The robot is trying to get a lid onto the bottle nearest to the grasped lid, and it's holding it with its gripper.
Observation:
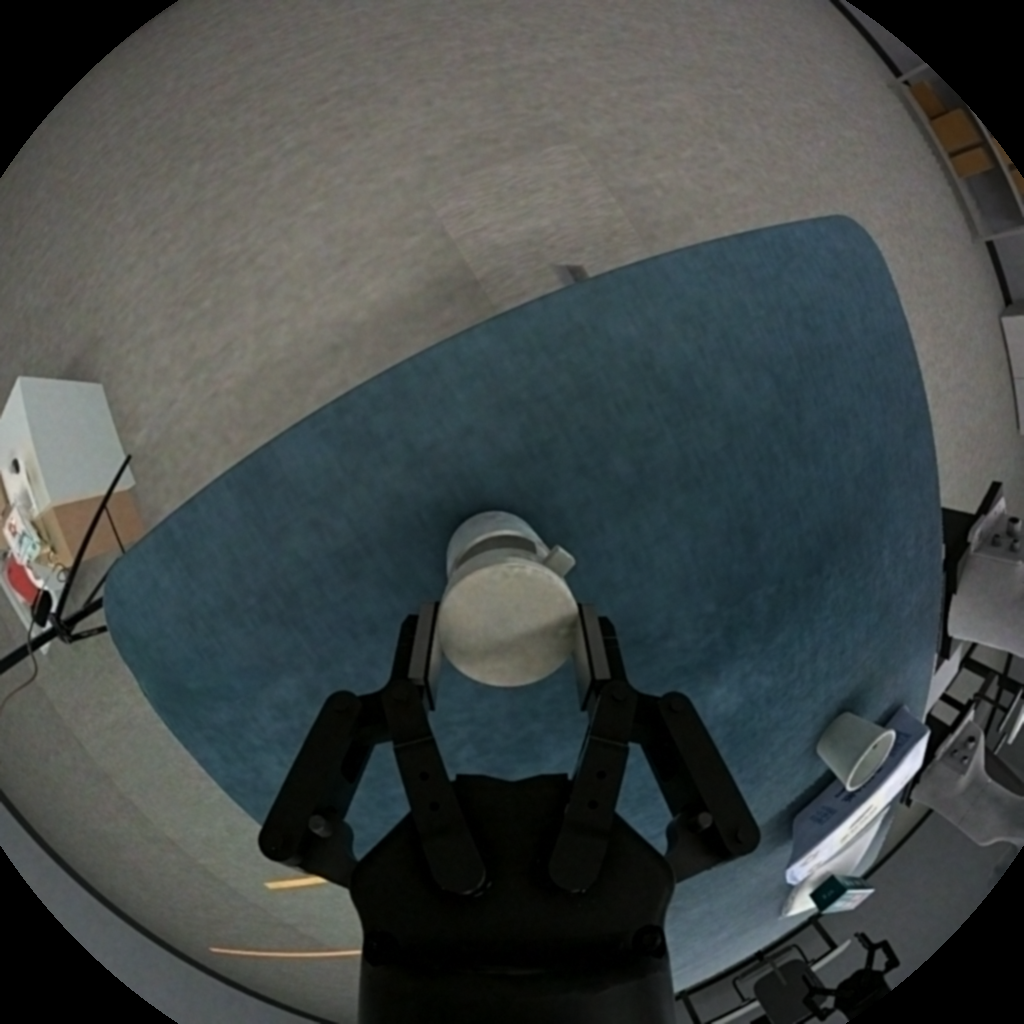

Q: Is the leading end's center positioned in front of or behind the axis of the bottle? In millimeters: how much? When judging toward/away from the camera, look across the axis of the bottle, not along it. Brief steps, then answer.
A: Leading end at (507, 607), bottle at (504, 586)
Gap along the axis ≈ 6.0 mm
Pushed straight on, it lands at (505, 602)
Its miss has a component of 15.5 px away from the viewer
Scale that way ≈ 2.16 px/mm
Offset = 15.5 / 2.16 = 7.2 mm
Answer: 7.2 mm behind
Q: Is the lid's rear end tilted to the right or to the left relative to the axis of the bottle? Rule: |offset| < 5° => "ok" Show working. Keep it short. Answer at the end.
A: Leading end at (507, 607)
10 mm back along its center line: (507, 619)
If it were straight, that would be at (510, 617)
The difference has a component of 3.3 px to the left
At about 2.54 px/mm, that's 3.3 / 2.54 = 1.3 mm
Its rear end leans asin(1.3 / 10) = 7° that way, so its leading end points to the right
Answer: left
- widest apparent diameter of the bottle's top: 114 px
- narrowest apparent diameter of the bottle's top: 106 px
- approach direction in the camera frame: [-0.14, -0.17, 0.97]
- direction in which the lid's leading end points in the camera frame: [-0.03, -0.25, 0.97]
